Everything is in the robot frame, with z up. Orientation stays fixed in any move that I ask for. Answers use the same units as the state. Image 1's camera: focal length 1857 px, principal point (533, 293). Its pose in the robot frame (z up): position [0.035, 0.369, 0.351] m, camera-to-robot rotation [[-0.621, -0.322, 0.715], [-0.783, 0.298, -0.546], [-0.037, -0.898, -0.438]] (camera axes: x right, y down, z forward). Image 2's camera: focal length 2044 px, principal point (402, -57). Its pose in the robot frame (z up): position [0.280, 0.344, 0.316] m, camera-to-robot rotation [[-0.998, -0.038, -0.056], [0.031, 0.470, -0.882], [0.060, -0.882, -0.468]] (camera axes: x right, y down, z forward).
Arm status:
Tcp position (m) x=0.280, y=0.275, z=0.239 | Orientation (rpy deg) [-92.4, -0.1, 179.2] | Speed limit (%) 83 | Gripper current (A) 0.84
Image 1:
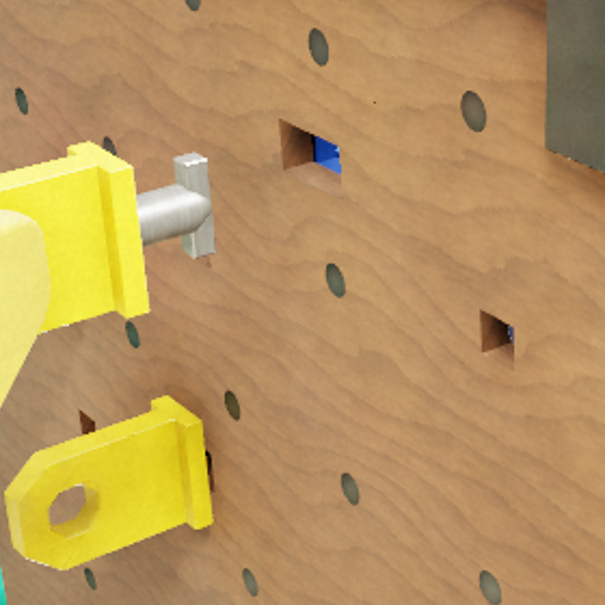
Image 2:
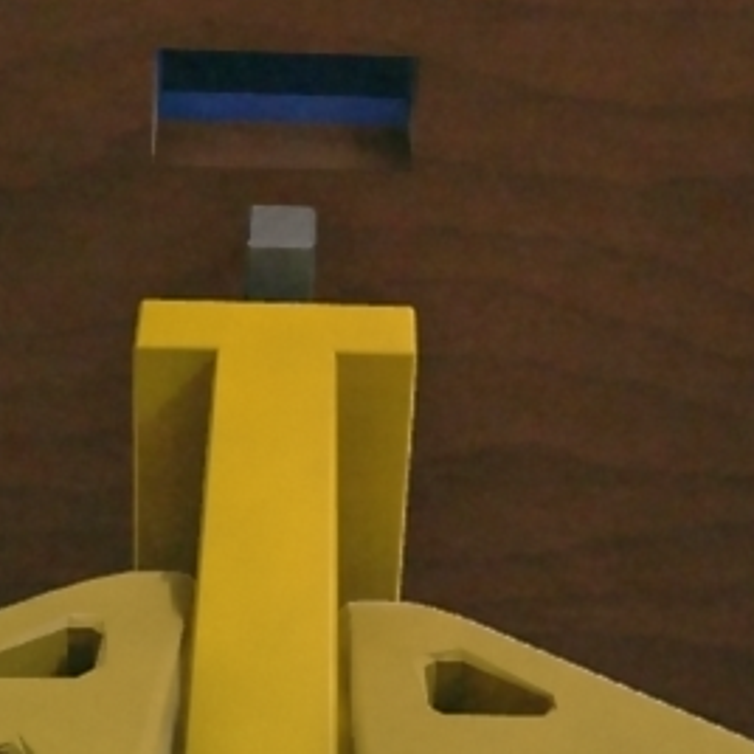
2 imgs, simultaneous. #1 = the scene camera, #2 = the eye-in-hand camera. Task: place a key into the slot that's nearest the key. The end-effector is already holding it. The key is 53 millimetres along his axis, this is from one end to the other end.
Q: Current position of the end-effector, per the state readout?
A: x=0.280, y=0.275, z=0.239
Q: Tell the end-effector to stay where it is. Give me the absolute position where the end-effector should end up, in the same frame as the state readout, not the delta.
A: x=0.280, y=0.275, z=0.239
